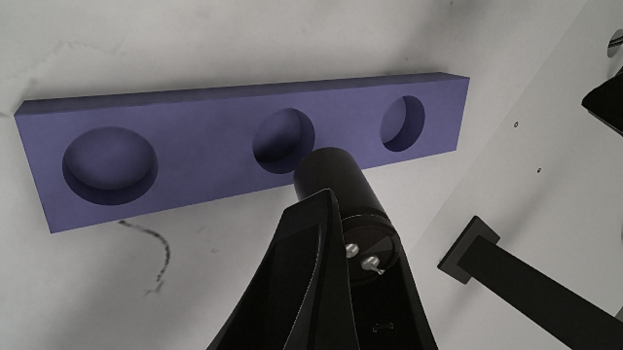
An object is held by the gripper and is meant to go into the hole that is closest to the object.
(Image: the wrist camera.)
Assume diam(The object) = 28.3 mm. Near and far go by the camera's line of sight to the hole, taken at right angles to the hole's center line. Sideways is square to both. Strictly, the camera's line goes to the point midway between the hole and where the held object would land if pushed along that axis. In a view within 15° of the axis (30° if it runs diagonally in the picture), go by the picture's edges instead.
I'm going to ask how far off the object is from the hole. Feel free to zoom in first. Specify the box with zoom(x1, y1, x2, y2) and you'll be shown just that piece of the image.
zoom(170, 50, 450, 330)
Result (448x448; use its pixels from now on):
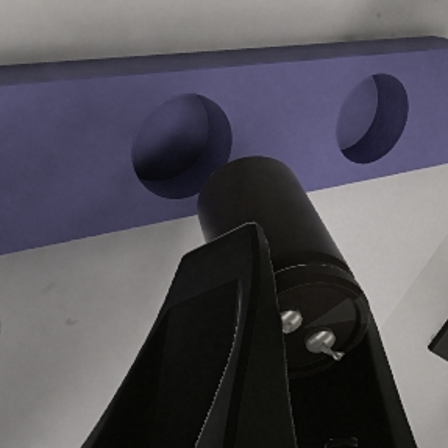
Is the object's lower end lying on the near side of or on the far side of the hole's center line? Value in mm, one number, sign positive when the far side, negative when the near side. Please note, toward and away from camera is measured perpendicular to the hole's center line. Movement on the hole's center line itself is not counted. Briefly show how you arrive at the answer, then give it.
Leading end at (248, 199), hole at (184, 148)
Gap along the axis ≈ 26.7 mm
Pushed straight in, it lands at (203, 167)
Its miss has a component of 27.6 px to the far side
Scale that way ≈ 2.85 px/mm
Offset = 27.6 / 2.85 = 9.7 mm
Final answer: 9.7
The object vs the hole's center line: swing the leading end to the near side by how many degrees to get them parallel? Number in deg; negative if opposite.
7
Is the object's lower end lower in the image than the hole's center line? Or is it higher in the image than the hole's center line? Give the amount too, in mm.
1.5 mm lower
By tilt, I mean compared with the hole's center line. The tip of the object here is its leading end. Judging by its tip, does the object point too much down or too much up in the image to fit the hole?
up
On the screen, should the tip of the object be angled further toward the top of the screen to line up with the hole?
No
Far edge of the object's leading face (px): (282, 226)
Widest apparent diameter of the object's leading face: 106 px
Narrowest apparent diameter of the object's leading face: 85 px
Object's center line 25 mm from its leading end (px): (272, 257)
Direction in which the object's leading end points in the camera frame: [-0.20, -0.54, 0.82]
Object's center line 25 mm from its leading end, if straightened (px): (302, 238)
